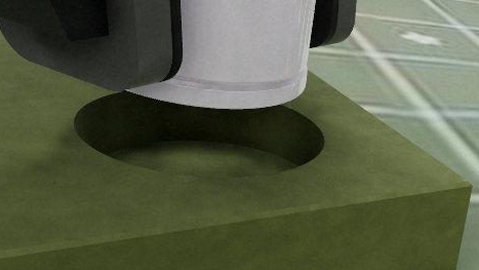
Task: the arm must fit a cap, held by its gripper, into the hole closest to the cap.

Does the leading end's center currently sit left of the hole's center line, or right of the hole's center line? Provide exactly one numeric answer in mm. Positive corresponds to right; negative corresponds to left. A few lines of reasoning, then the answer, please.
Leading end at [194, 64], hole at [206, 127]
Gap along the axis ≈ 9.8 mm
Pushed straight in, it lands at [195, 128]
Its miss has a component of 11.2 px left
Scale that way ≈ 7.11 px/mm
Offset = 11.2 / 7.11 = 1.6 mm
Final answer: -1.6
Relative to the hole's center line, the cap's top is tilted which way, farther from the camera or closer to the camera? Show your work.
If it were straight, the cap would be seen about 72° from end-on
It's seen about 70° from end-on
Its top leans 72 - 70 = 2° closer to the camera, so its leading end points farther from the camera
Final answer: closer
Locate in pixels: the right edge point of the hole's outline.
[323, 136]
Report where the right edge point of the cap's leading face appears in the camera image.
[304, 81]
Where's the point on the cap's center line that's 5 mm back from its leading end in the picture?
[196, 29]
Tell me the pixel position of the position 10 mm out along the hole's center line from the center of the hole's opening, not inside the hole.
[206, 62]
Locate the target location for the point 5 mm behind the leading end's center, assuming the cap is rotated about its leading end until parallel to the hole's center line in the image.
[193, 29]
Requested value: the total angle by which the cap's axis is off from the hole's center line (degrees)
4°
